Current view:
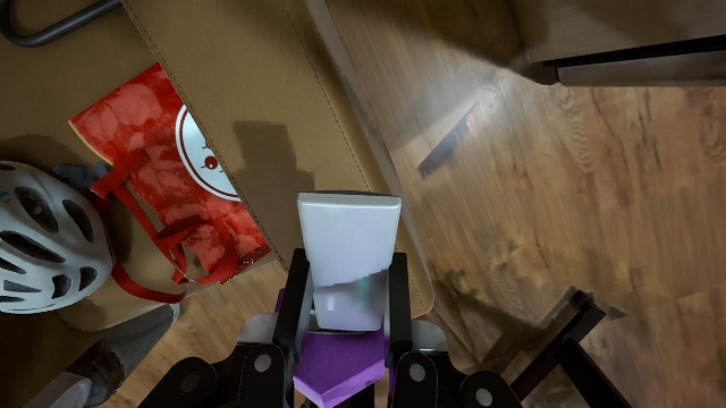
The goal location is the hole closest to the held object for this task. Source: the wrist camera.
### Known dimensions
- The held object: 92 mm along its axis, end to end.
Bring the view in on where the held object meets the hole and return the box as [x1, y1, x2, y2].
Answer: [250, 138, 520, 408]
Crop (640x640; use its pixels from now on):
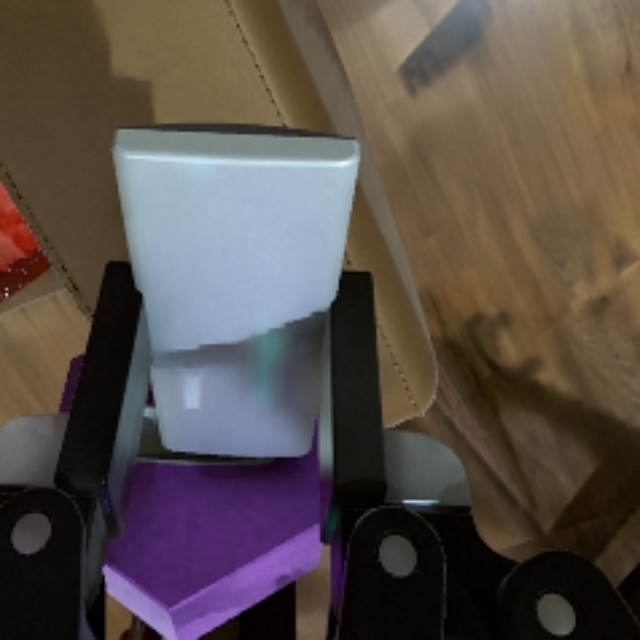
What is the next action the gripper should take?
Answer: Shift the held object 10.3 mm left and 5.4 mm to the far side. Then push it straight in.
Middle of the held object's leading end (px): (236, 440)
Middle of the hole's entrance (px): (189, 433)
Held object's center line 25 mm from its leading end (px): (236, 385)
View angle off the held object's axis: 23.6°
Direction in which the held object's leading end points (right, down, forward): [-0.03, 0.70, 0.71]
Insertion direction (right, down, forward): [-0.02, 0.70, 0.71]
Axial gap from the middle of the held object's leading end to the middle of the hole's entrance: 5.5 mm
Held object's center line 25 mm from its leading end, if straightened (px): (234, 385)
